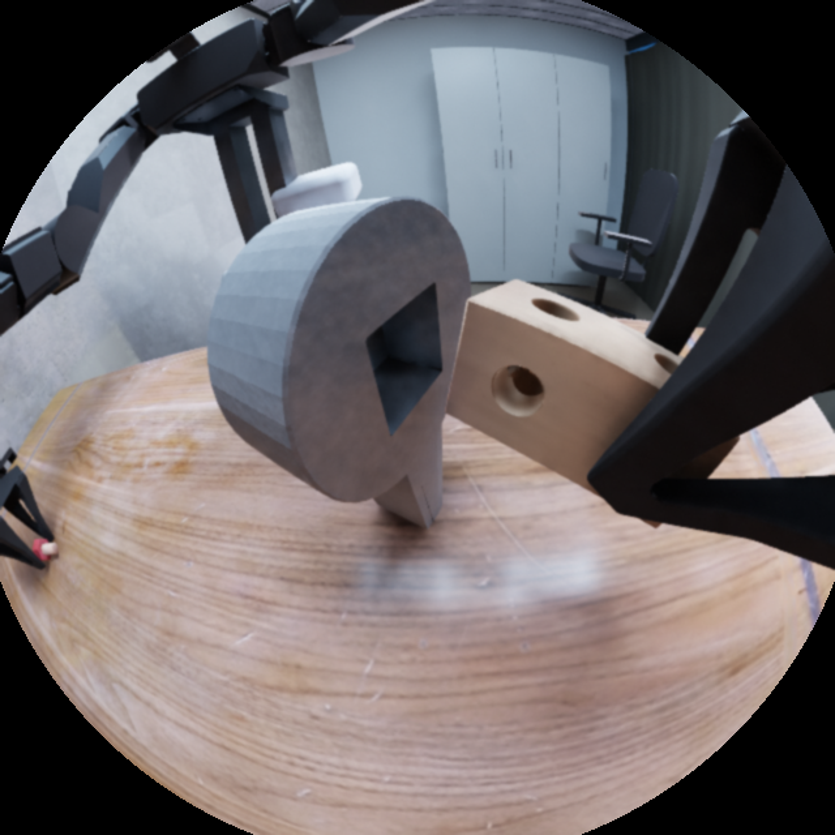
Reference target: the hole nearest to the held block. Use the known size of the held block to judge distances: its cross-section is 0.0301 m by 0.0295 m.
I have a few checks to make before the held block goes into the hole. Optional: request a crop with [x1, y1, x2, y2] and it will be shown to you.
[280, 100, 720, 540]
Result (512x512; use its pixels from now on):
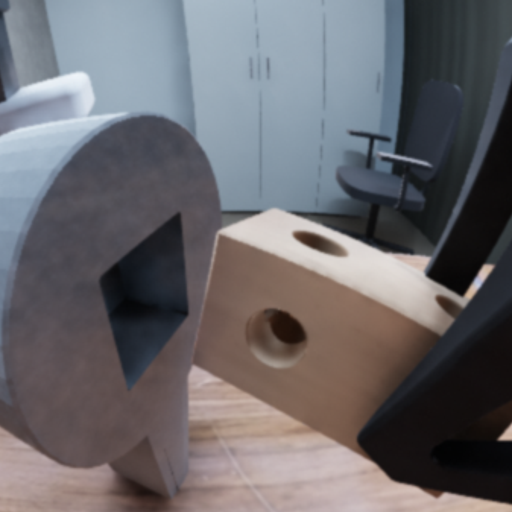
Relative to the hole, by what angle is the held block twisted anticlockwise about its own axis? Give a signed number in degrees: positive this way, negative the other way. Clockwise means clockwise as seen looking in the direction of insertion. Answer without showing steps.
-11
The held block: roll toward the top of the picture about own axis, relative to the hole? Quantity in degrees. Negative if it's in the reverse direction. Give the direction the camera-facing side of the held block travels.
11
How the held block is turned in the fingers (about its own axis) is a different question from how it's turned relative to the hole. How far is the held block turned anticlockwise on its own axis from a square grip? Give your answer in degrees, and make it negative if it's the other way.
-13
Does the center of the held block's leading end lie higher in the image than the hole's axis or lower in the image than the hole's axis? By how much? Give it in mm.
8.7 mm higher
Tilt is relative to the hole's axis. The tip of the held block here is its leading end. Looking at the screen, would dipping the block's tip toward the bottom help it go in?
Yes
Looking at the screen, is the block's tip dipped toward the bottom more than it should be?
No
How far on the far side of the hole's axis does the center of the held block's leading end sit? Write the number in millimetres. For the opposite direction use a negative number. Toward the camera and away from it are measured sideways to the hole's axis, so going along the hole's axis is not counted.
4.2
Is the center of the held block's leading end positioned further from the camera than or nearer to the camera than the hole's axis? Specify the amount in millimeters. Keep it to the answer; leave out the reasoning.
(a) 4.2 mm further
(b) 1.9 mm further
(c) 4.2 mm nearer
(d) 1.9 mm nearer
a
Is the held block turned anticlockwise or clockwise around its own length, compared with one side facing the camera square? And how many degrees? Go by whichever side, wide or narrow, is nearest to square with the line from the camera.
27 degrees anticlockwise
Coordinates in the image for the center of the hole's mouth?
[154, 300]
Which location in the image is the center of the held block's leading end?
[234, 280]
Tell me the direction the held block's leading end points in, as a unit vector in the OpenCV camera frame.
[-0.81, -0.45, 0.38]
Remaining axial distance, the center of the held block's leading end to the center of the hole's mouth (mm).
15.9 mm
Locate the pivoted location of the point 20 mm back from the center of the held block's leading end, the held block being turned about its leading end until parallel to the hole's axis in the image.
[323, 304]
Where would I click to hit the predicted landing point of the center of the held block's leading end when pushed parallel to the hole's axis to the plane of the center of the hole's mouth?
[171, 265]
